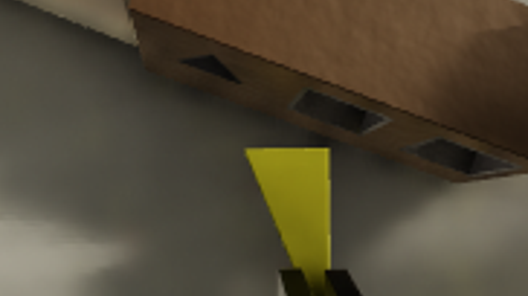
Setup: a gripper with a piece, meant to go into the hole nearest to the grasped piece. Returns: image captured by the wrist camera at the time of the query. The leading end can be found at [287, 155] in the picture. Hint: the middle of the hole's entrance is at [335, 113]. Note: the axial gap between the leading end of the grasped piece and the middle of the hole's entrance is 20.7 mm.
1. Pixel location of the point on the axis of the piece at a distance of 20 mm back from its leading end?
[286, 217]
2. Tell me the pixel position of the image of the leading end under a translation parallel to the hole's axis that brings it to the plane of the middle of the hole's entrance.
[308, 95]
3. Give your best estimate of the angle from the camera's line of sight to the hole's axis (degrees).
75°
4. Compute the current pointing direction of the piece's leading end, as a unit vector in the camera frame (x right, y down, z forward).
[0.00, -1.00, 0.00]
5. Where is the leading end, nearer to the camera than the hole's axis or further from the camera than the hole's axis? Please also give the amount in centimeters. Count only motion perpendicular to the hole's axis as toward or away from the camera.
Can't tell exactly from this view: probably between 2.20 cm nearer and 0.70 cm nearer. A closer look or another angle would help.
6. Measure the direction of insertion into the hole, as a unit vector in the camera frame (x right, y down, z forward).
[0.33, -0.94, -0.02]
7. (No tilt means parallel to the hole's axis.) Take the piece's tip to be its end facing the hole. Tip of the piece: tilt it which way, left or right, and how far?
19° to the right
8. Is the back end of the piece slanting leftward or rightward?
It slants rightward.
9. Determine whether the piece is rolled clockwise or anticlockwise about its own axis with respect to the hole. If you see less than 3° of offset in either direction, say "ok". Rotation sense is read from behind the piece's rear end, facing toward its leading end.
anticlockwise
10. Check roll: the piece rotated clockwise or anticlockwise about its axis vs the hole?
anticlockwise
